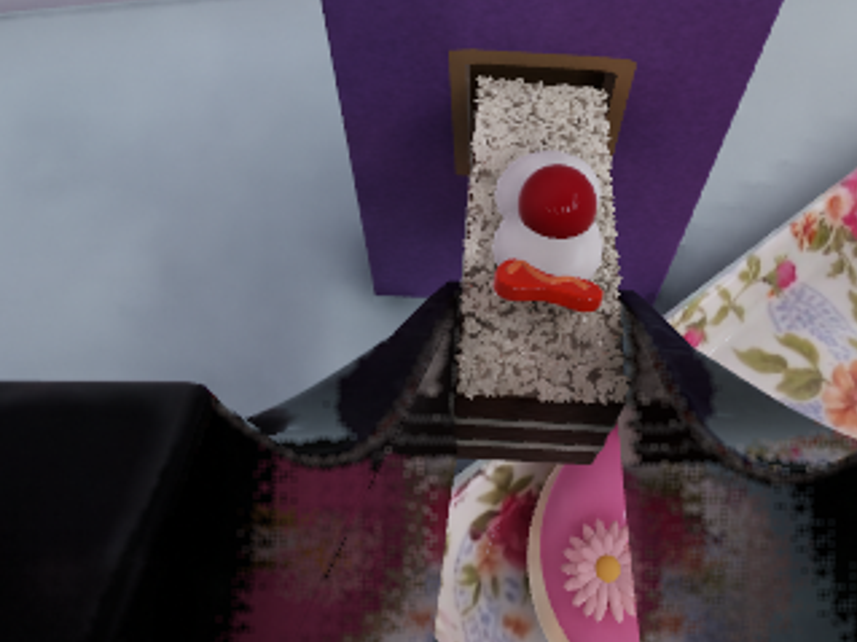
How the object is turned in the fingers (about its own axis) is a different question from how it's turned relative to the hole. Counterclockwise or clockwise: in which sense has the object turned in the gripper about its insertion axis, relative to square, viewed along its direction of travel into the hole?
Clockwise
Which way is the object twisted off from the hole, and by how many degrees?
Clockwise, 3°
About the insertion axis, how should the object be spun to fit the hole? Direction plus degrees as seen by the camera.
CCW 3°
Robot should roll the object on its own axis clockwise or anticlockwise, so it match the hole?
anticlockwise
